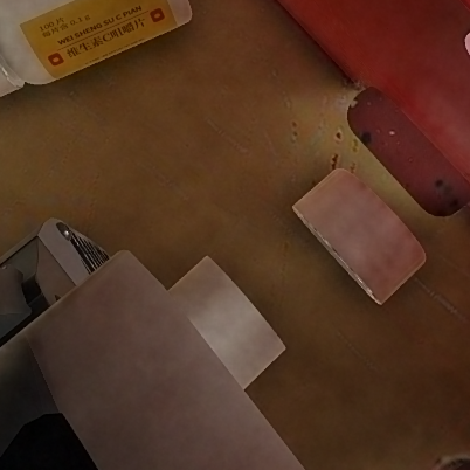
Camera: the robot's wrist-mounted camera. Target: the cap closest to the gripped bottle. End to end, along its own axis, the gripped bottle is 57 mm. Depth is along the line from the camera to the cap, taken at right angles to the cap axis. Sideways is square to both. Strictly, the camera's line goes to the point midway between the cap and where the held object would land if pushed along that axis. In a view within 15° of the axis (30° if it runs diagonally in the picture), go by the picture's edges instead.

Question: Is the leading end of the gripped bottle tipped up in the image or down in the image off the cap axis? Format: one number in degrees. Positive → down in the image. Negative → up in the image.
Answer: -1
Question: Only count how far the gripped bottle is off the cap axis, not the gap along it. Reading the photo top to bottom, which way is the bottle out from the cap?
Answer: Toward the top
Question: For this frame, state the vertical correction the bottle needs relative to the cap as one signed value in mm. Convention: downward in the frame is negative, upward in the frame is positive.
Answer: -6 mm
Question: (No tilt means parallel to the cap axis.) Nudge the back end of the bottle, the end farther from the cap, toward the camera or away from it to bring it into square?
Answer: Away from it
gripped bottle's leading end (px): [245, 301]
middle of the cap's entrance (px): [334, 254]
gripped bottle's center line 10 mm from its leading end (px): [211, 332]
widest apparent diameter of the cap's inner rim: 115 px
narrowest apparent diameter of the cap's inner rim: 4 px
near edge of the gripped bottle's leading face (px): [246, 297]
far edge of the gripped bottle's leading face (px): [243, 304]
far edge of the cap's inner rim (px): [332, 255]
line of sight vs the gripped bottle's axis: 87 degrees
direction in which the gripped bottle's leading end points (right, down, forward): [0.76, -0.62, 0.20]
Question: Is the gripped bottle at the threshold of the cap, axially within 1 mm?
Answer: no
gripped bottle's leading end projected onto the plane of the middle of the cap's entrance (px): [318, 234]
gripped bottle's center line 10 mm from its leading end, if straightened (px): [211, 331]
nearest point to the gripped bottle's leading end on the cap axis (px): [266, 317]
